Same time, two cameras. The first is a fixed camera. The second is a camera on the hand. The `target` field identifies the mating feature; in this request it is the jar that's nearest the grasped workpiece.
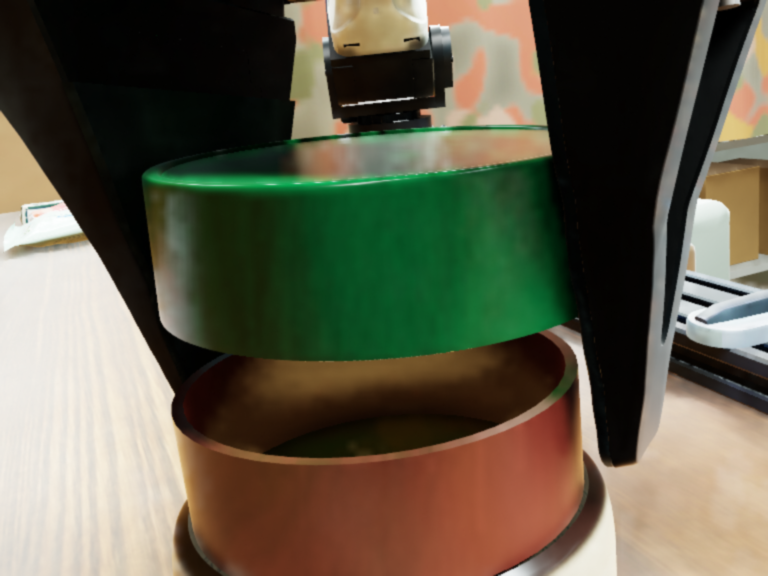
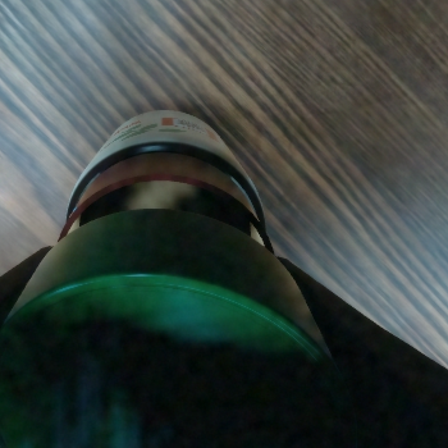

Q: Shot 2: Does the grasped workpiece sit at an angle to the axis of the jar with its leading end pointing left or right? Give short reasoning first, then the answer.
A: Leading end at (160, 336)
20 mm back along its center line: (155, 432)
If it were straight, that would be at (158, 431)
The difference has a component of 3.0 px left
At about 5.67 px/mm, that's 3.0 / 5.67 = 0.5 mm
Its back end leans asin(0.5 / 20) = 1° that way, so its leading end points right
Answer: right

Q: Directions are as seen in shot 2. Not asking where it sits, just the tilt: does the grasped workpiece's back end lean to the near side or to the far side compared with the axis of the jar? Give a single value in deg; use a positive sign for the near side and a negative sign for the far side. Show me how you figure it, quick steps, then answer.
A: If it were straight, the grasped workpiece would be seen about 46° from end-on
It's seen about 47° from end-on
Its back end leans 47 - 46 = 1° to the far side, so its leading end points to the near side
Answer: -1

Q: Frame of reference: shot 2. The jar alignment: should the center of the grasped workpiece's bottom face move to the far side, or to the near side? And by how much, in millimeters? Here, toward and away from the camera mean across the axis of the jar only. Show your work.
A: Shot 2: leading end at (160, 336), jar at (161, 278)
Shot 1: leading end at (385, 283), jar at (373, 369)
Let g be the gap along the axis, d the offset away from shot 2's camera, and s the offset to the right in shot 2
s ≈ 0.1 mm
In shot 2 it looks 12.7 mm out along the axis: 0.61 g + 0.79 d = 12.7
In shot 1 it looks 12.7 mm out along the axis: 0.94 g + 0.31 d + 0.16 s = 12.7
Solving: g = 11.0 mm, d = 7.6 mm
Answer: near side, 7.6 mm
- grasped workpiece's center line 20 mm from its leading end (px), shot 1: (375, 151)
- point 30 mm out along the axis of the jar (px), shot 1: (349, 167)
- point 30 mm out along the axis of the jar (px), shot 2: (158, 393)
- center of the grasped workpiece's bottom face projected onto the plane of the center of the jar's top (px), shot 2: (161, 302)
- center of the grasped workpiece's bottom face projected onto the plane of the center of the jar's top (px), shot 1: (393, 352)

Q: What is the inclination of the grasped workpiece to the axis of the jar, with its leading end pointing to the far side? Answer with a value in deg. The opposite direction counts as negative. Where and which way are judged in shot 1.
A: 0
